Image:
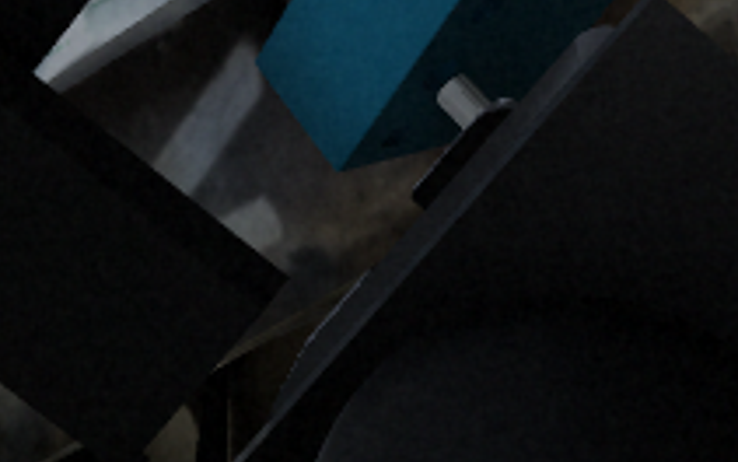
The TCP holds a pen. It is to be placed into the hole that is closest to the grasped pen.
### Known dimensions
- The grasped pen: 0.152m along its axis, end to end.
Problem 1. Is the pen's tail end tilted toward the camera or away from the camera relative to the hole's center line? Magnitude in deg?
Toward, 0.8°
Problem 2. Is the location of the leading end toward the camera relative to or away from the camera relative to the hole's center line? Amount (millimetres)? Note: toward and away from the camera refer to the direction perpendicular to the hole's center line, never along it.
Can't tell exactly from this view: somewhere between 2 mm toward and 8 mm away. A closer look or another angle would help.
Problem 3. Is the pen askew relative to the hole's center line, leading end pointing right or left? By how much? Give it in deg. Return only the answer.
Left, 1.9°
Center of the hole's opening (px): (440, 75)
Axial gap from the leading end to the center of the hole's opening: 5 mm
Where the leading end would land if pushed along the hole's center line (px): (440, 75)
